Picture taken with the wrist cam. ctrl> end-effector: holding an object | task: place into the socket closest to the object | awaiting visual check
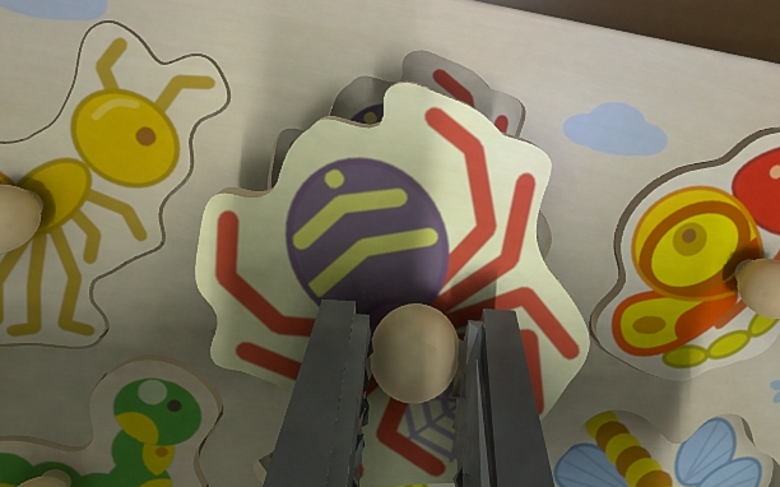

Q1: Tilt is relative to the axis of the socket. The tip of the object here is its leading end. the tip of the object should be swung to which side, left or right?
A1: left
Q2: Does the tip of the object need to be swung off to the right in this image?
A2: No.
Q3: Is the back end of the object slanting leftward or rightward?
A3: It slants leftward.
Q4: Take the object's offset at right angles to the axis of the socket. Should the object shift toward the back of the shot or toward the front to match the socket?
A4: Toward the front
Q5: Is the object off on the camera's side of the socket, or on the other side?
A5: the other side
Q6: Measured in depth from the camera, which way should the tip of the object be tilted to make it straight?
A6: Toward the camera
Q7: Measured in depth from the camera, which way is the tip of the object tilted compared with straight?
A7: Away from the camera
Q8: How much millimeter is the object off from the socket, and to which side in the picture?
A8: 3.7 mm to the left
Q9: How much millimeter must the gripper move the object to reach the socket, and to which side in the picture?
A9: 3.7 mm to the right
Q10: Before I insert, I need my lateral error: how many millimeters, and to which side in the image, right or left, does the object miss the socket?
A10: 3.7 mm, left
